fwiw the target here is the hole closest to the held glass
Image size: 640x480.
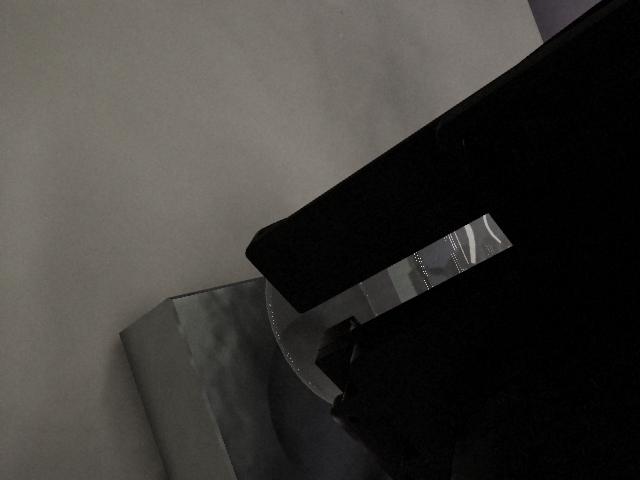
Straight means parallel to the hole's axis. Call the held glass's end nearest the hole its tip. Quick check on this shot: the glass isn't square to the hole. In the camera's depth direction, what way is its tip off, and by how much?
Toward the camera, 7°
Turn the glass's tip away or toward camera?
away
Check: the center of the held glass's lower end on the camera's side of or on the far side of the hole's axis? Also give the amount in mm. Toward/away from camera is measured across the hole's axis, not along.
far side, 4 mm
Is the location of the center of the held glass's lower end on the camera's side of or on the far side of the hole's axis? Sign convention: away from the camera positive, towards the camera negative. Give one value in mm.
4
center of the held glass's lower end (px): [330, 321]
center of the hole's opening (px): [345, 401]
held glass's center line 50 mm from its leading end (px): [437, 266]
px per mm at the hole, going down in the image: 2.7
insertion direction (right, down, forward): [-0.65, 0.41, 0.64]
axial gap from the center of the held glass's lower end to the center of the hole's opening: 5 mm
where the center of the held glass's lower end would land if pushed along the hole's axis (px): [322, 325]
